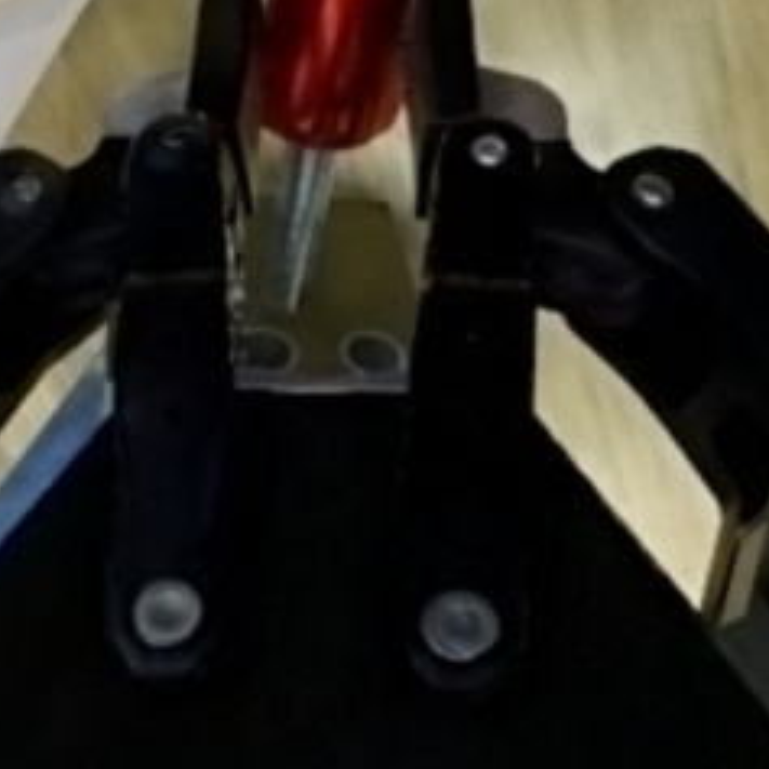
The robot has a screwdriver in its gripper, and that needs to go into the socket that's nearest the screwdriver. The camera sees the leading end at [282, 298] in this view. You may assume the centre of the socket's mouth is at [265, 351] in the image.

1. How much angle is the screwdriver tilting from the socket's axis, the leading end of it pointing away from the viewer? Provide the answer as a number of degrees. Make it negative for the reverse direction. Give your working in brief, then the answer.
If it were straight, the screwdriver would be seen about 49° from end-on
It's seen about 44° from end-on
Its tail end leans 49 - 44 = 5° toward the viewer, so its leading end points away from the viewer
Answer: 5
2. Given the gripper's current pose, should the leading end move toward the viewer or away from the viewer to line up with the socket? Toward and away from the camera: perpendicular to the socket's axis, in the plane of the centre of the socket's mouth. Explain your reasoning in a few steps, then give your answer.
Leading end at [282, 298], socket at [265, 351]
Gap along the axis ≈ 10.8 mm
Pushed straight in, it lands at [275, 332]
Its miss has a component of 20.0 px away from the viewer
Scale that way ≈ 3.06 px/mm
Offset = 20.0 / 3.06 = 6.5 mm
Answer: toward
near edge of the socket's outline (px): [261, 370]
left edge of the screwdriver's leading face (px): [260, 293]
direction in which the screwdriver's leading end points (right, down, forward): [-0.11, 0.68, 0.72]
